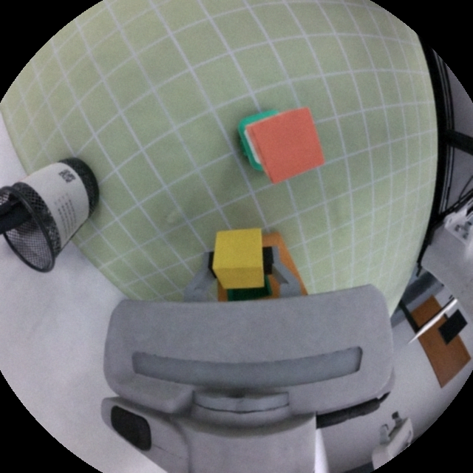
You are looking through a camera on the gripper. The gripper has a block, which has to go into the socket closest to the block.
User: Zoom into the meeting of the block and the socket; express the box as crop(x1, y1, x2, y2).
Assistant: crop(200, 230, 300, 330)
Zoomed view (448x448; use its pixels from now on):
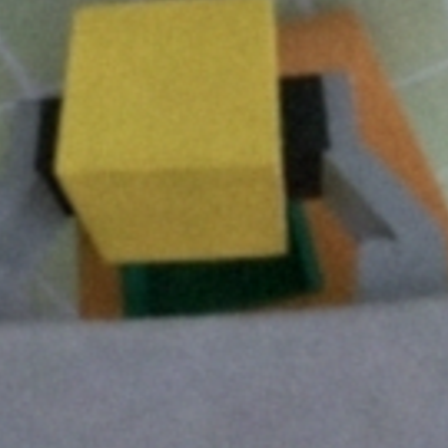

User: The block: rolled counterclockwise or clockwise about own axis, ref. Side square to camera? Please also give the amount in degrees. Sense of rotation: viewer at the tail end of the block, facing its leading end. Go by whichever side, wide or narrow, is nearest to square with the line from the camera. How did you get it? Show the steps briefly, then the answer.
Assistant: Across its leading end, its midline runs from (108, 185) to (283, 176)
Square to the camera, that would run from (109, 202) to (280, 159)
So it's rolled about 13° clockwise
=> Clockwise, 13°

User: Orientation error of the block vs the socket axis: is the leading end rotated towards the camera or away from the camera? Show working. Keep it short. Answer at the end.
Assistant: Leading end at (195, 181)
30 mm back along its center line: (173, 96)
If it were straight, that would be at (161, 61)
The difference has a component of 31.0 px towards the camera
At about 3.7 px/mm, that's 31.0 / 3.7 = 8.4 mm
Its tail end leans asin(8.4 / 30) = 16° that way, so its leading end points away from the camera
=> Away

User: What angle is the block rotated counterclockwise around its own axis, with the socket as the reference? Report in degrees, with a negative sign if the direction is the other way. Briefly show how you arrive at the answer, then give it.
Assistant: Across its leading end, its midline runs from (108, 185) to (283, 176)
Matched to the socket, that would run from (108, 198) to (281, 163)
So it's rolled about 10° clockwise
=> -10

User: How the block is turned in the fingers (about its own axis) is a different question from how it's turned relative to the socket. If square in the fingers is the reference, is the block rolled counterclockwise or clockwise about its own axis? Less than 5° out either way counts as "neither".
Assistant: neither
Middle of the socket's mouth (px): (212, 239)
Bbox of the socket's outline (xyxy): [121, 160, 318, 327]
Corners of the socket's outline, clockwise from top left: (121, 196), (281, 160), (318, 287), (131, 327)
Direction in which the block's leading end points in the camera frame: [0.15, 0.61, 0.78]
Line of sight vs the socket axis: 40°
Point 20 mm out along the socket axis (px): (193, 174)
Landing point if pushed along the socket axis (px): (211, 239)
